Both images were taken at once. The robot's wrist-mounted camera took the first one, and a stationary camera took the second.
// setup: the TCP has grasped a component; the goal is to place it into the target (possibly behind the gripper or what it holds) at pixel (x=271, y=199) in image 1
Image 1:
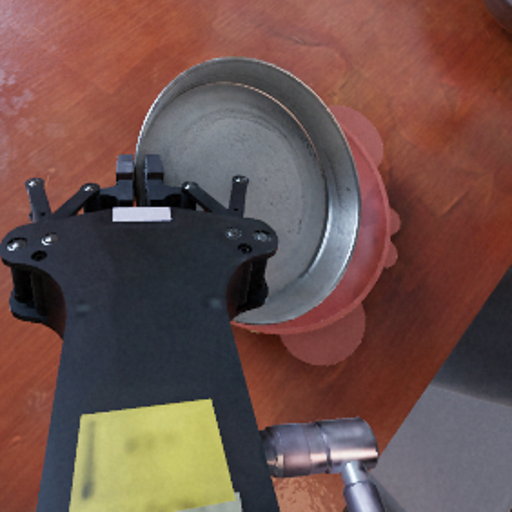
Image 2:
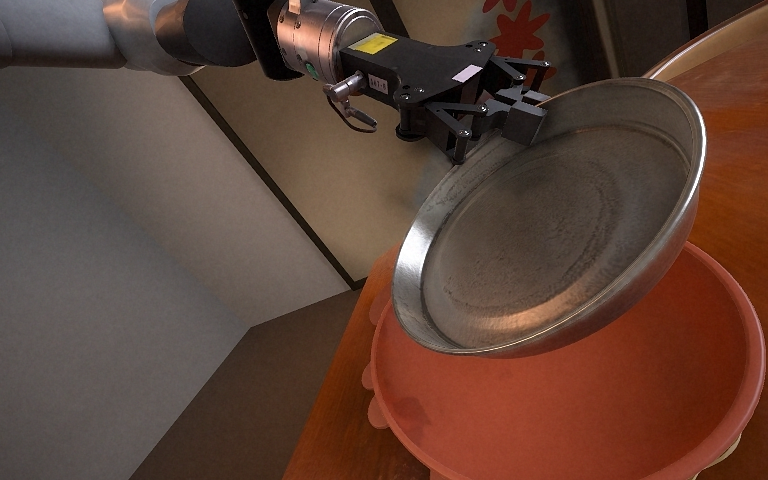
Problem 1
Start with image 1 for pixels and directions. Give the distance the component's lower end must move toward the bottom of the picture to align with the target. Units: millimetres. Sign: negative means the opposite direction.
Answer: 0.3
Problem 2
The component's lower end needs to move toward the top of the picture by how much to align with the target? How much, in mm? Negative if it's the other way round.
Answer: -0.3
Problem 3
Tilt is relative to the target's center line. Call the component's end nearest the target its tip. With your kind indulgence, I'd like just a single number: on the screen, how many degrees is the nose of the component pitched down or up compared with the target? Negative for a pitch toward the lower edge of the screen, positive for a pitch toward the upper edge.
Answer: +7°
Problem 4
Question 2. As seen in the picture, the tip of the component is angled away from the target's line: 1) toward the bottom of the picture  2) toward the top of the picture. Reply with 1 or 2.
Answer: 2
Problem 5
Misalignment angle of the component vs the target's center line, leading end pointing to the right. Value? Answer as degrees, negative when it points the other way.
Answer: -18
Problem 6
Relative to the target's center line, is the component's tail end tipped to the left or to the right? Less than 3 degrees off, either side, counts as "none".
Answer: right
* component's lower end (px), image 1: [240, 187]
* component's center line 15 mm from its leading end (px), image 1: [255, 183]
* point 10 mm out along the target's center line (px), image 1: [276, 195]
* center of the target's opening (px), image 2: [496, 300]
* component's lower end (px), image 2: [508, 232]
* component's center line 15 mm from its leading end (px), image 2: [489, 216]
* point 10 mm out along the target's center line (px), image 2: [489, 287]
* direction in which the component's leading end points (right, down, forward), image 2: [0.78, 0.54, 0.31]
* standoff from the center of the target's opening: 24.6 mm
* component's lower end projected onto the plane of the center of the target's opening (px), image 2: [524, 267]
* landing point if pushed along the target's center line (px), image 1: [231, 197]
